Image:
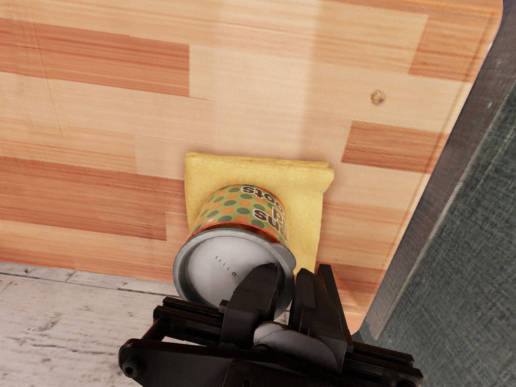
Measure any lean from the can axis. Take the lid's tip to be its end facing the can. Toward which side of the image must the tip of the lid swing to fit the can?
Left
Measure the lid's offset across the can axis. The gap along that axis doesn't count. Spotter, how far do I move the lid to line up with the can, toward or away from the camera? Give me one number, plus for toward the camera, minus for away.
+1.6 mm
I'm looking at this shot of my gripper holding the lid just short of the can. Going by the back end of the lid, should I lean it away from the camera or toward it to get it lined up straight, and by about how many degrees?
Away from the camera, 3°
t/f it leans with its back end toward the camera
true
